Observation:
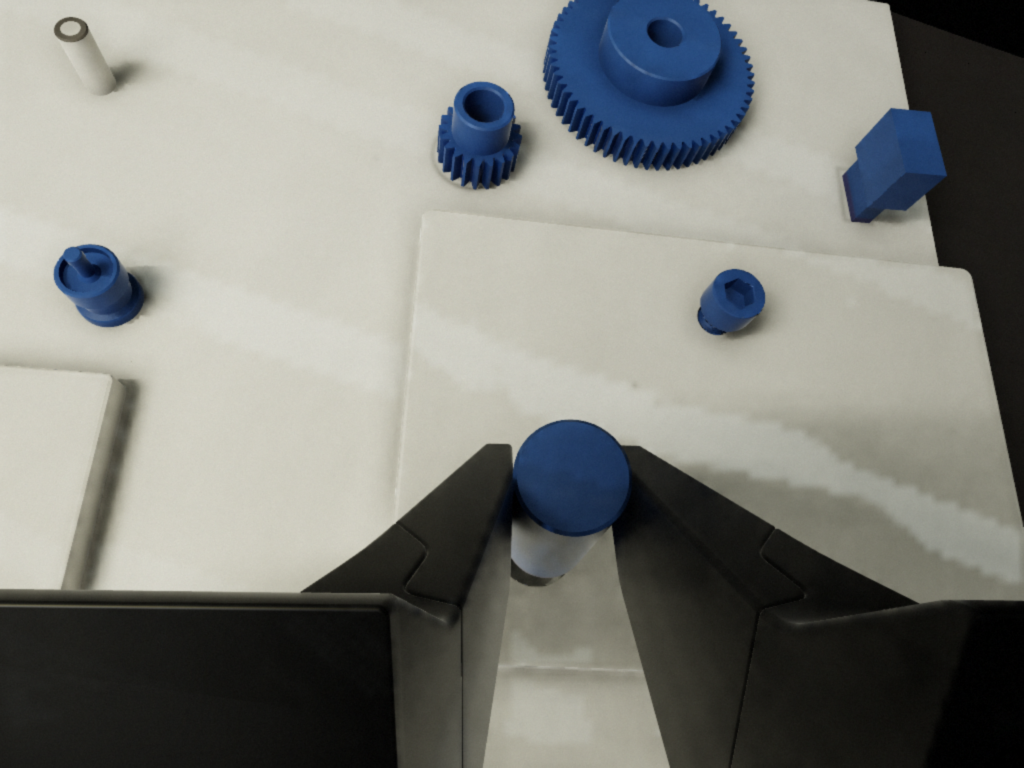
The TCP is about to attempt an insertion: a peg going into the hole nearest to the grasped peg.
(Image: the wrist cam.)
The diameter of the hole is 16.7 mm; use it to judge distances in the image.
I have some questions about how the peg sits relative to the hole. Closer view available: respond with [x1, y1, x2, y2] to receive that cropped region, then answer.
[450, 430, 700, 680]
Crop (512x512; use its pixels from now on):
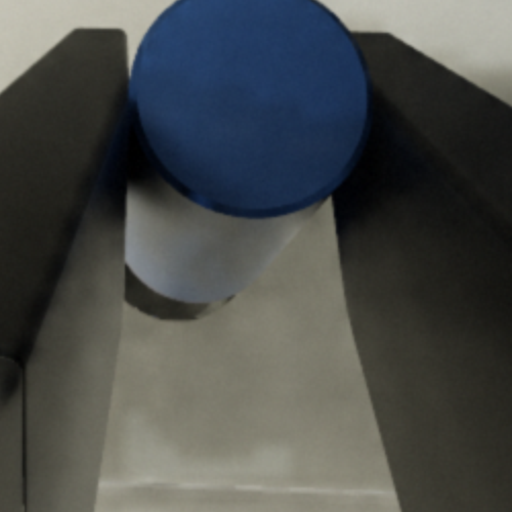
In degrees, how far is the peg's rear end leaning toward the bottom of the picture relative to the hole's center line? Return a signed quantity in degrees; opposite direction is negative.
-2
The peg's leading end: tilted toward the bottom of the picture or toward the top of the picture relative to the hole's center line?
Down
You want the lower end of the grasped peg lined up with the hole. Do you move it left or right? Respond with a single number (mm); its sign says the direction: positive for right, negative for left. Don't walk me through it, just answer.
+0.4
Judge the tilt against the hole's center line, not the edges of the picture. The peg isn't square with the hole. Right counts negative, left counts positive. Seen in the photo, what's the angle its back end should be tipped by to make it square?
-6°
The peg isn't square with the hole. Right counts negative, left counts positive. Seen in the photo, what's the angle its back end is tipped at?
6°
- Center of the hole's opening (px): [176, 236]
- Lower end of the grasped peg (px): [196, 218]
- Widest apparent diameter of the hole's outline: 164 px
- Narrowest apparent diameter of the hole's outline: 156 px
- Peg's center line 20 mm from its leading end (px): [213, 178]
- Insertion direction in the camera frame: [-0.14, 0.33, 0.93]
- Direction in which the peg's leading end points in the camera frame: [-0.03, 0.37, 0.93]
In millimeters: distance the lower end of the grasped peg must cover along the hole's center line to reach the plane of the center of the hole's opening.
Hard to tell from nearly end-on: about 11 to 27 mm. A side view would help.
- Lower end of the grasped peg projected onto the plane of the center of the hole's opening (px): [173, 235]
